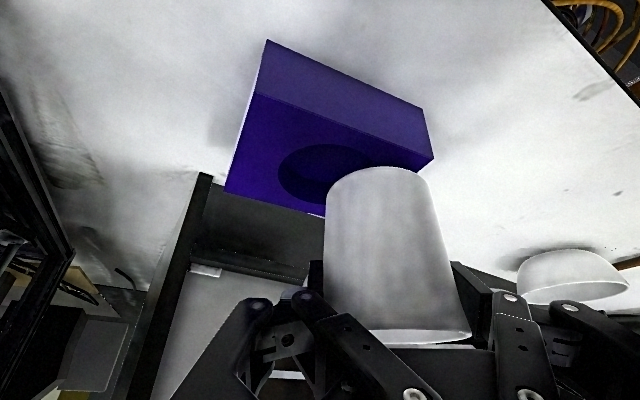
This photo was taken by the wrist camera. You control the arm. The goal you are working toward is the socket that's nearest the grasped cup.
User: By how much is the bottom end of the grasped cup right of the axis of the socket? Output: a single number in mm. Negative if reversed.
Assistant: 31.1
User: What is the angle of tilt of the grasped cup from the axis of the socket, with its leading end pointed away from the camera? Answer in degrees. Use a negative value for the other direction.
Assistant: -1
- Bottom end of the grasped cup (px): (376, 193)
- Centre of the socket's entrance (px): (327, 178)
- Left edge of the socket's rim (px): (278, 180)
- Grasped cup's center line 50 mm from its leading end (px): (384, 272)
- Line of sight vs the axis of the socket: 53°
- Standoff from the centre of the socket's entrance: 12.8 mm
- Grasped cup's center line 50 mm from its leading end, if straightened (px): (383, 271)
